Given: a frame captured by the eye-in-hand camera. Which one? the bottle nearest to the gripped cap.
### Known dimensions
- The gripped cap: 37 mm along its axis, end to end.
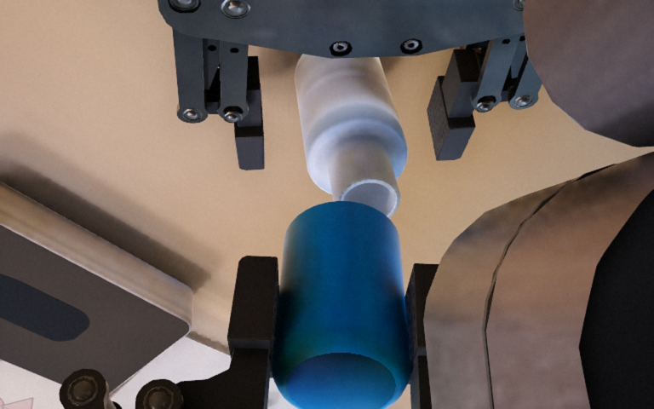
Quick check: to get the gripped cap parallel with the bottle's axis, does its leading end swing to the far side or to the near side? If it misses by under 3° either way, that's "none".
none

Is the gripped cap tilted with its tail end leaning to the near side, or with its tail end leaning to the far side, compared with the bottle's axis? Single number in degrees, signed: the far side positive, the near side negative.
-2.2

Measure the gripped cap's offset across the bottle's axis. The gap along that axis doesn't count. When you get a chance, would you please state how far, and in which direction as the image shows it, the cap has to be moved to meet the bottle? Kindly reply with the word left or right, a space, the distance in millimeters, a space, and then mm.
right 7.8 mm

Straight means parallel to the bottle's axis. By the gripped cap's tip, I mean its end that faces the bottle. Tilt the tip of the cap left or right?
Left

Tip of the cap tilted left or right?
Right
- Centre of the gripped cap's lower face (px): [342, 245]
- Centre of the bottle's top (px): [367, 202]
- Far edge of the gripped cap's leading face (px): [350, 285]
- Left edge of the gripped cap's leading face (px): [285, 252]
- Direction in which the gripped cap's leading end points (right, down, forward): [0.02, -0.65, 0.76]
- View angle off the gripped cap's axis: 43.6°
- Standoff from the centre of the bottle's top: 13.8 mm
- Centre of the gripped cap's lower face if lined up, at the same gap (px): [376, 242]
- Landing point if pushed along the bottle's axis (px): [334, 204]
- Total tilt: 7.5°
